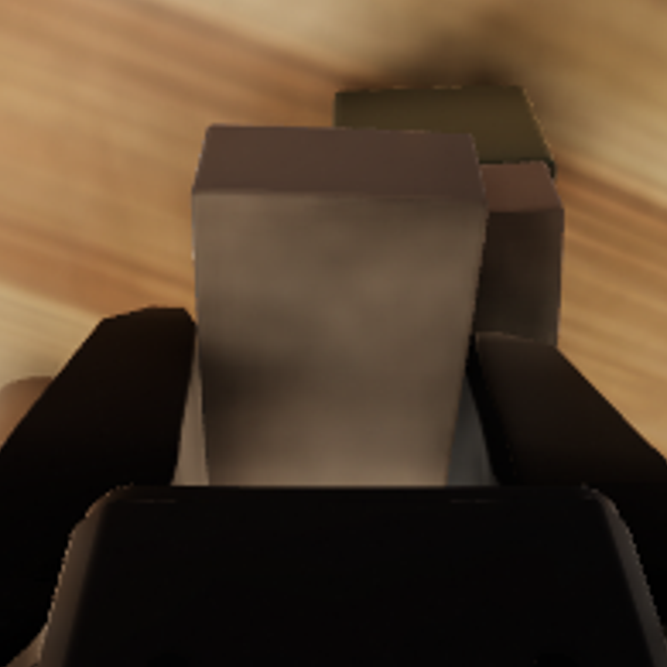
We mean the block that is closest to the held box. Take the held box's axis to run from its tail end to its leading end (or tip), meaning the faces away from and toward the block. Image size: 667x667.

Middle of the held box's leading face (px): (329, 344)
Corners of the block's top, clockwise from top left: (318, 219), (568, 207), (557, 408), (336, 420)
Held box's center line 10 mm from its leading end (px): (329, 399)
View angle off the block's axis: 33°
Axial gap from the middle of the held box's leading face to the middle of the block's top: 4 mm
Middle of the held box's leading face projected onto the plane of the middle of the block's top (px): (330, 328)

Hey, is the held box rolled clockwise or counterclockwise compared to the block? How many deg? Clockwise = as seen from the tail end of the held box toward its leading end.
6° clockwise

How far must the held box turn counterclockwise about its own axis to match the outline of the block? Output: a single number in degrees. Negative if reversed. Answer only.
6

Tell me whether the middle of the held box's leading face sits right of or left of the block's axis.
Left

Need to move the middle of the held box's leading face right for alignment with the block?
Yes

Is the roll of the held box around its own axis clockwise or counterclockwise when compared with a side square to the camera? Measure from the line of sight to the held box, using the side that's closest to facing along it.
Clockwise

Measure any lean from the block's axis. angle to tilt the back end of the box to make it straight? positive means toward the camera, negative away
+5°

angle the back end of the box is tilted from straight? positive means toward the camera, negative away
-5°
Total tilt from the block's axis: 5°
